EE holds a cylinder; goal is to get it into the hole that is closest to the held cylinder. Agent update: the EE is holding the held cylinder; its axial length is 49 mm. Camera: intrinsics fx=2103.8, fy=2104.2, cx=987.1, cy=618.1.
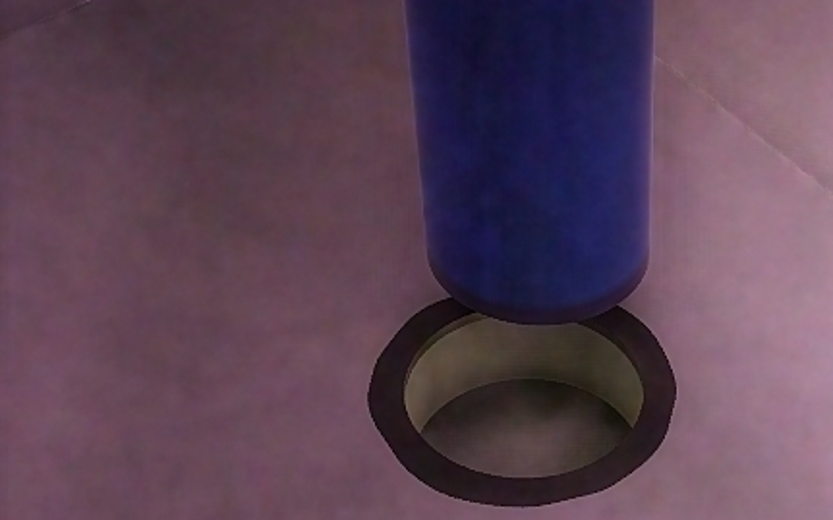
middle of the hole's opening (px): (525, 388)
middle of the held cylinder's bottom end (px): (539, 252)
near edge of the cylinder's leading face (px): (542, 330)
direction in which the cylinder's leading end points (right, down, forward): [-0.14, 0.60, 0.79]
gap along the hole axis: 5.2 mm
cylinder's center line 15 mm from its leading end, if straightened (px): (533, 89)
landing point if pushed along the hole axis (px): (541, 303)
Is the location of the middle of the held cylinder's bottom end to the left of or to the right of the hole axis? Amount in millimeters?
1.4 mm right
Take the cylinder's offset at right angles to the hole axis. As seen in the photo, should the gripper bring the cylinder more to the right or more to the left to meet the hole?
It should bring it more to the left.
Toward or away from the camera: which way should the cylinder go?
Toward the camera
